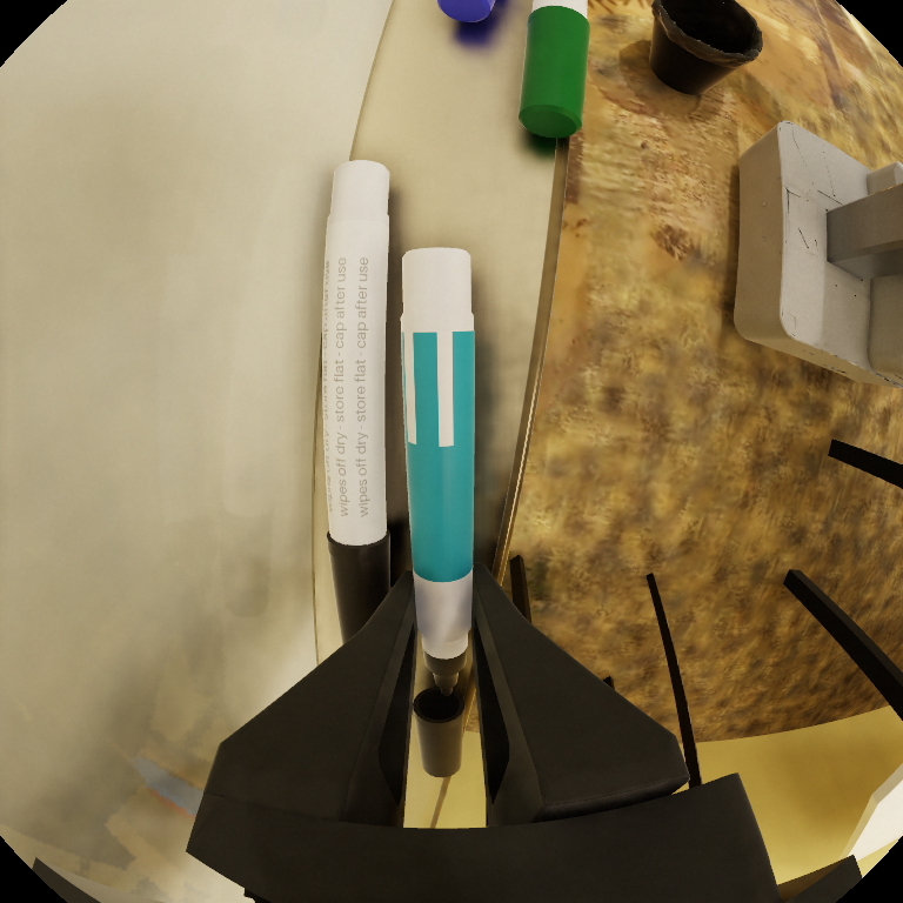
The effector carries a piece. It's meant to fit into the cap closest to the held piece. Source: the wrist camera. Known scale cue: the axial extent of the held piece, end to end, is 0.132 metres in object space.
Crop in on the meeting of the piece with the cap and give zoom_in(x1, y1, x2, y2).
zoom_in(380, 650, 510, 780)
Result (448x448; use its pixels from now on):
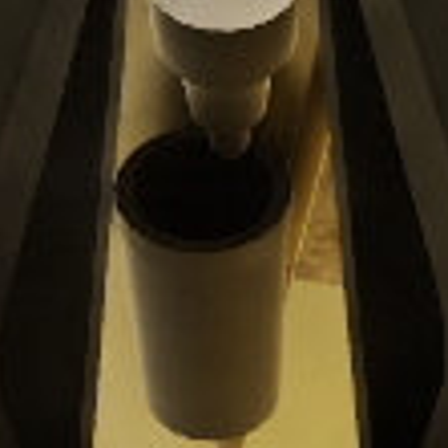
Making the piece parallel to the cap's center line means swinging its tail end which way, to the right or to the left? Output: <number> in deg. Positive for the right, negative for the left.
0
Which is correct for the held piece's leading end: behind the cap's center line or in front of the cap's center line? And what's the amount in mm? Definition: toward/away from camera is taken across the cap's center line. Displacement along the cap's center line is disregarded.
behind, 2.1 mm
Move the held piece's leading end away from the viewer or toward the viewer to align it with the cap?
toward
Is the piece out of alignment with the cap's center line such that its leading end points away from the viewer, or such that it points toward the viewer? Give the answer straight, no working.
away
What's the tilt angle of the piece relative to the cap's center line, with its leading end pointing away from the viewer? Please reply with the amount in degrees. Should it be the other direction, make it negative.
6
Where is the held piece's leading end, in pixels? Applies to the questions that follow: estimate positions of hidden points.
(229, 153)
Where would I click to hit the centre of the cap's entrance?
(202, 187)
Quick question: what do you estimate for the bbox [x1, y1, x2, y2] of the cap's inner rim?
[131, 137, 274, 240]
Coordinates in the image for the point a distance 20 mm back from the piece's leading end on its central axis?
(225, 25)
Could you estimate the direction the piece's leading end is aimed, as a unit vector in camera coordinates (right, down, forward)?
[0.01, 0.94, 0.33]
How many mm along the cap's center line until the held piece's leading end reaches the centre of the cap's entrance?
2.8 mm
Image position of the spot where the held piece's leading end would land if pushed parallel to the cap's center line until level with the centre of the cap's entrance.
(229, 171)
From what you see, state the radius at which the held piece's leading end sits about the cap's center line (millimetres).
3.5 mm
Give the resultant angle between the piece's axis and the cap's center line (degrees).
6 degrees
